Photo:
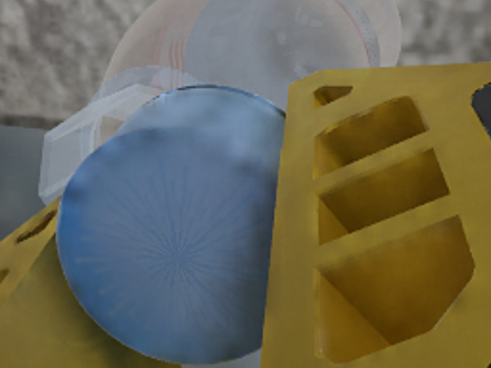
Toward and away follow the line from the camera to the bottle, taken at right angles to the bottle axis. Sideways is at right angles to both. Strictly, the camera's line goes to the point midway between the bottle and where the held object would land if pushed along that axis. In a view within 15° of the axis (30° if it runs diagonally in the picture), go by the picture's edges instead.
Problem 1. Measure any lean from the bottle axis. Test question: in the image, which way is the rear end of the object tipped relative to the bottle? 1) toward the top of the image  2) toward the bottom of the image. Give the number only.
2

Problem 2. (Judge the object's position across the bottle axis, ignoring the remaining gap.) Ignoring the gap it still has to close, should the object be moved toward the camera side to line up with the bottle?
No

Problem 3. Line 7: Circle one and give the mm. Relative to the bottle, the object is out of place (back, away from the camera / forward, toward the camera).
Forward, toward the camera, 15.3 mm

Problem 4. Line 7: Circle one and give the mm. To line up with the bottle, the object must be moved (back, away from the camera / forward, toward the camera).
Back, away from the camera, 15.3 mm
